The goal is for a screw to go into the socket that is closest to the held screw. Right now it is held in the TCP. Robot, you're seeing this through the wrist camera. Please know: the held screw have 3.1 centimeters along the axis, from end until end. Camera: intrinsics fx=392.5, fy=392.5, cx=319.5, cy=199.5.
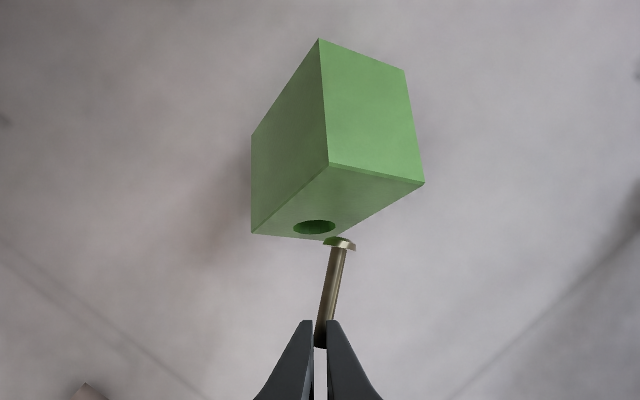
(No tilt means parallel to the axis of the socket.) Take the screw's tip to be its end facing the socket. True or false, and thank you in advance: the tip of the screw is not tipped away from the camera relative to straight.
True
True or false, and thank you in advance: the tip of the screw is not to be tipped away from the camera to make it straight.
False
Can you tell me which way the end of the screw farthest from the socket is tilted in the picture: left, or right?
Left
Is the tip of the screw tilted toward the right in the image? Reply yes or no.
yes
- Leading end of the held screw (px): [341, 238]
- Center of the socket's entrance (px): [314, 227]
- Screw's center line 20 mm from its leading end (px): [327, 306]
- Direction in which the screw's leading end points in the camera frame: [0.21, -0.96, 0.17]
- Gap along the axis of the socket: 0.5 cm
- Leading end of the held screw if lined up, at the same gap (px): [315, 242]
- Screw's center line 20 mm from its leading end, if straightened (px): [347, 308]
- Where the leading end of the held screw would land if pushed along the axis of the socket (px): [339, 222]
